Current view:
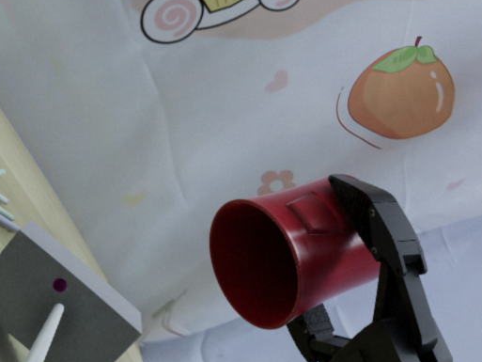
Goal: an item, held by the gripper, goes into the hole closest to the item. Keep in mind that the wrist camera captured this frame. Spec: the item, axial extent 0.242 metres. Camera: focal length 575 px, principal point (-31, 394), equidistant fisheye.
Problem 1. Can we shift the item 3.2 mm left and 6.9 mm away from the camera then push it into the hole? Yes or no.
No. That move goes the wrong way. Shift the item 3.2 mm left and 6.9 mm towards the camera. Then guide it straight in.
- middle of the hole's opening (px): (59, 285)
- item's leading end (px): (59, 307)
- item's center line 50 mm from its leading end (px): (39, 350)
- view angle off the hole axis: 15 deg
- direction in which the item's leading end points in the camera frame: [0.27, -0.41, 0.87]
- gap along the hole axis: 6.1 mm
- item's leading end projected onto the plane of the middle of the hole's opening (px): (60, 303)
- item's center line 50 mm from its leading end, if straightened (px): (42, 351)
